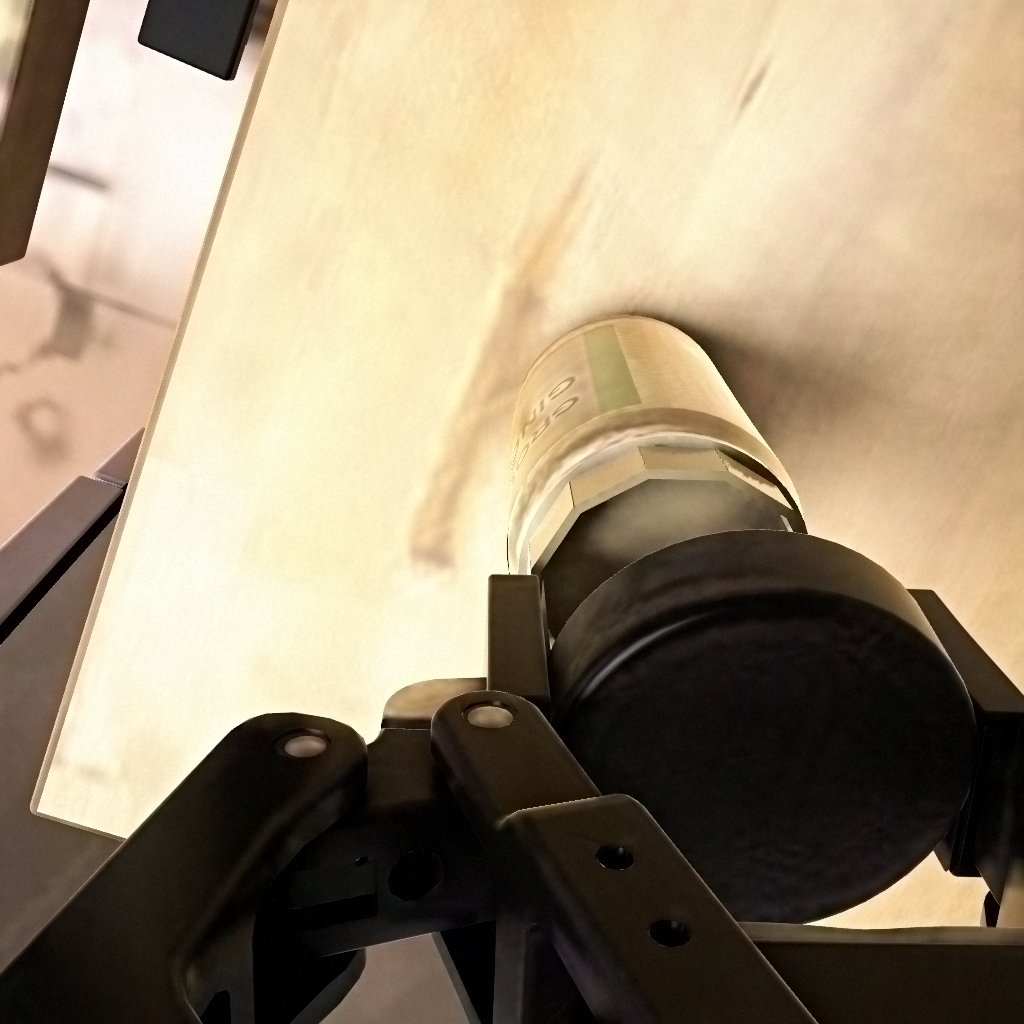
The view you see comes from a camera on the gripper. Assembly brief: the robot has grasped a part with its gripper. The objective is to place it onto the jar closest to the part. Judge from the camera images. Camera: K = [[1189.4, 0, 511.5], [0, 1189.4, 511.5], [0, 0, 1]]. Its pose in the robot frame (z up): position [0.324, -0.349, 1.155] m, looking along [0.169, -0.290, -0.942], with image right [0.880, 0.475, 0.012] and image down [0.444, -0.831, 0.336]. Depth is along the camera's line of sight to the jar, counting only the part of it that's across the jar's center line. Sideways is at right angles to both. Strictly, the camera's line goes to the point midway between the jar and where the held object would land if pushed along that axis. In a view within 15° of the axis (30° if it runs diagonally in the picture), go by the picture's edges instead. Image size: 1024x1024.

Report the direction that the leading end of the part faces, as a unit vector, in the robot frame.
[-0.06, 0.11, -0.99]
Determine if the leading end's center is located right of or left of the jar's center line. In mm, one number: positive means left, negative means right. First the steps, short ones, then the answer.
Leading end at [736, 700], jar at [675, 610]
Gap along the axis ≈ 25.4 mm
Pushed straight on, it lands at [702, 613]
Its miss has a component of 24.6 px right
Scale that way ≈ 7.07 px/mm
Offset = 24.6 / 7.07 = 3.5 mm
Answer: -3.5
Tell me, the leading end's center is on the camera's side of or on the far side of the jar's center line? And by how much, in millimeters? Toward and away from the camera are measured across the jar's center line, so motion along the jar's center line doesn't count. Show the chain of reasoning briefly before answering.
Leading end at [736, 700], jar at [675, 610]
Gap along the axis ≈ 25.4 mm
Pushed straight on, it lands at [702, 613]
Its miss has a component of 12.1 px away from the camera
Scale that way ≈ 6.37 px/mm
Offset = 12.1 / 6.37 = 1.9 mm
Answer: 1.9 mm to the far side
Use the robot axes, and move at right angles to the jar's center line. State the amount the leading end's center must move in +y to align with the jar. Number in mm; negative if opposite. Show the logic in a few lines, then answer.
Move right ≈ -3.5 mm, along [0.65, 0.76, 0.00]
Move away from the camera ≈ -1.9 mm, along [0.76, -0.65, 0.00]
y: -3.5 × 0.76 + -1.9 × -0.65 = -1.4 mm
Answer: -1.4
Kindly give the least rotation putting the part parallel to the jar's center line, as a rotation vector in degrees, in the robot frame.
[-6, -3, 0]
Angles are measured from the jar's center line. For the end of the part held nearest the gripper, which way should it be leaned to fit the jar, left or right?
right
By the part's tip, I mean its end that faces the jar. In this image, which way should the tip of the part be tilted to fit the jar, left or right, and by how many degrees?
Left, 3 degrees
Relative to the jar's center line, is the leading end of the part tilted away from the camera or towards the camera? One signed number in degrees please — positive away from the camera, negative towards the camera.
-7
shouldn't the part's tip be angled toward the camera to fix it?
no
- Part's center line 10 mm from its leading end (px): [751, 752]
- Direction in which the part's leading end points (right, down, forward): [-0.01, -0.45, 0.89]
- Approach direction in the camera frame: [-0.01, -0.34, 0.94]
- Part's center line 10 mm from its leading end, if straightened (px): [752, 742]
